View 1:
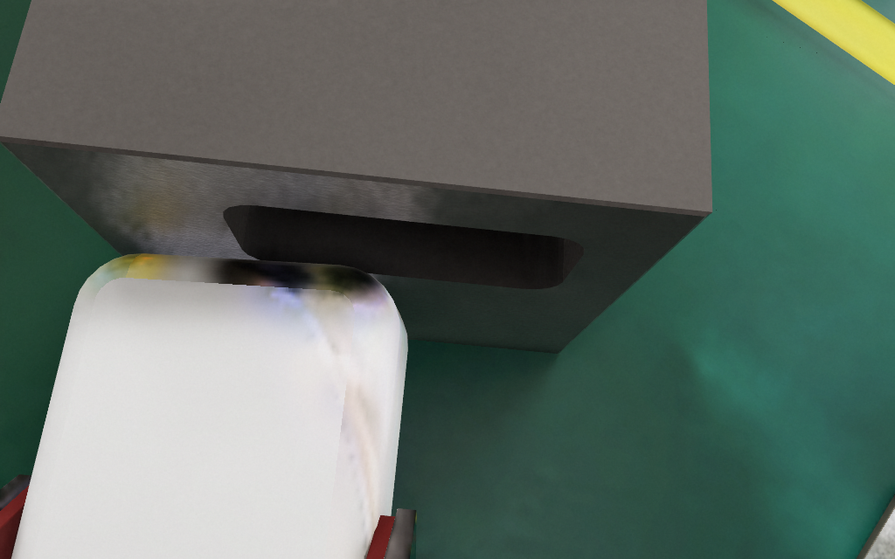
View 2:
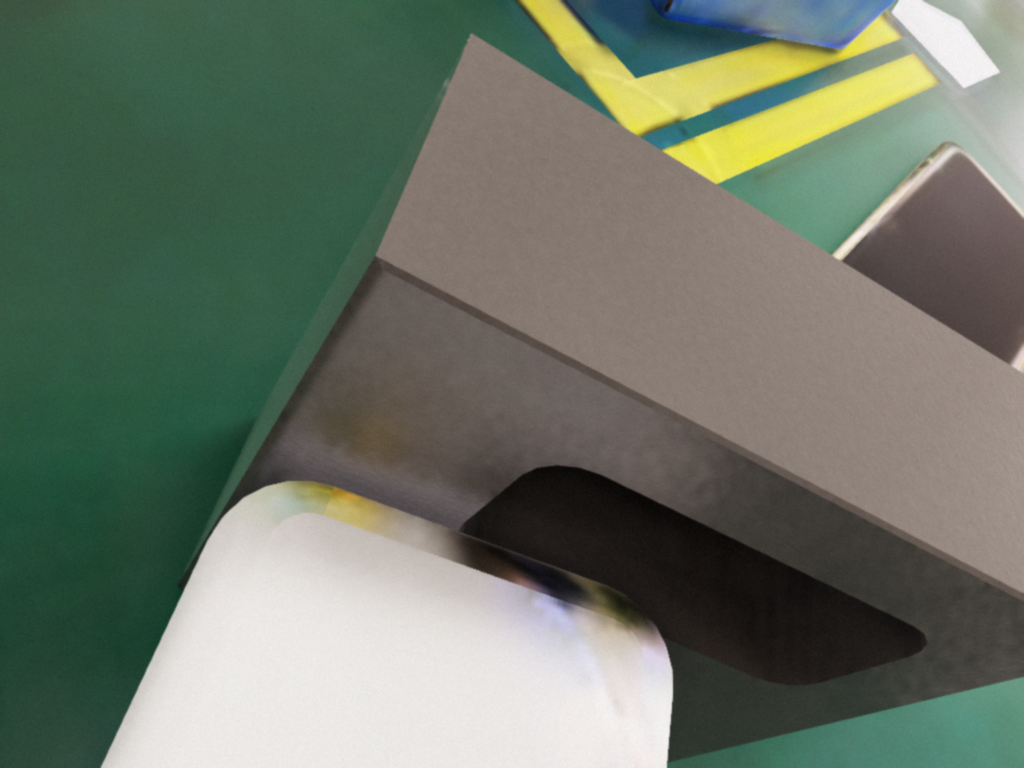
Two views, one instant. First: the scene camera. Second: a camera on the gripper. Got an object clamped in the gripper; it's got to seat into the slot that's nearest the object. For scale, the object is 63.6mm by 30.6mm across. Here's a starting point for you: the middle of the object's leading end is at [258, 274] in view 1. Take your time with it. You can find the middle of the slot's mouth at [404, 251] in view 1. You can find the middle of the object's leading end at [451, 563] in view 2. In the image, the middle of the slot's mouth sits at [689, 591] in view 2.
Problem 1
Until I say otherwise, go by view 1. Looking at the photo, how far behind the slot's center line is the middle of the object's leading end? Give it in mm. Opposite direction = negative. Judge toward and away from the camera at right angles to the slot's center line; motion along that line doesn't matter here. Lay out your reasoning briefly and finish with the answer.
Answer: View 1: leading end at [258, 274], slot at [404, 251]
View 2: leading end at [451, 563], slot at [689, 591]
Let g be the gap along the axis, d the offset away from view 1's camera, and s the offset to the right in view 1
s ≈ -27.9 mm
In view 1 it looks 7.9 mm out along the axis: 0.94 g + 0.33 d + 0.03 s = 7.9
In view 2 it looks -33.9 mm across the axis (right is positive): -0.68 d + 0.74 s = -33.9
Solving: g = 2.5 mm, d = 19.5 mm
So: +19.5
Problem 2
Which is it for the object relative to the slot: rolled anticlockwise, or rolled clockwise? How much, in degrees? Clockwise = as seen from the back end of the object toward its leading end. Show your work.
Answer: Across its leading end, its midline runs from [141, 267] to [379, 281]
Matched to the slot, that would run from [134, 261] to [380, 286]
So it's rolled about 8° anticlockwise
So: 8° anticlockwise
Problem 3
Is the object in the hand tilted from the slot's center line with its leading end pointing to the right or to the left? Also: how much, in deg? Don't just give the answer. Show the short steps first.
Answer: Leading end at [258, 274]
50 mm back along its center line: [215, 525]
If it were straight, that would be at [216, 525]
The difference has a component of 0.5 px to the left
At about 5.47 px/mm, that's 0.5 / 5.47 = 0.1 mm
Its back end leans asin(0.1 / 50) = 0° that way
So: 0°
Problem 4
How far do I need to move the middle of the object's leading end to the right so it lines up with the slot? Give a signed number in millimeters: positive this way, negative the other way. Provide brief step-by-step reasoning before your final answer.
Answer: Leading end at [258, 274], slot at [404, 251]
Gap along the axis ≈ 2.6 mm
Pushed straight in, it lands at [260, 262]
Its miss has a component of 141.0 px to the left
Scale that way ≈ 5.06 px/mm
Offset = 141.0 / 5.06 = 27.9 mm
So: +27.9
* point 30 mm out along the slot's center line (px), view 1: [387, 409]
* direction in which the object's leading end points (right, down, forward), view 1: [0.08, -0.95, 0.30]
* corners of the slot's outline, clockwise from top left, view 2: [441, 541], [551, 450], [951, 644], [788, 691]
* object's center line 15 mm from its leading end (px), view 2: [424, 663]
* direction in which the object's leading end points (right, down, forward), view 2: [0.20, -0.77, 0.61]
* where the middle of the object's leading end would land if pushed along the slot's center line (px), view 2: [455, 548]
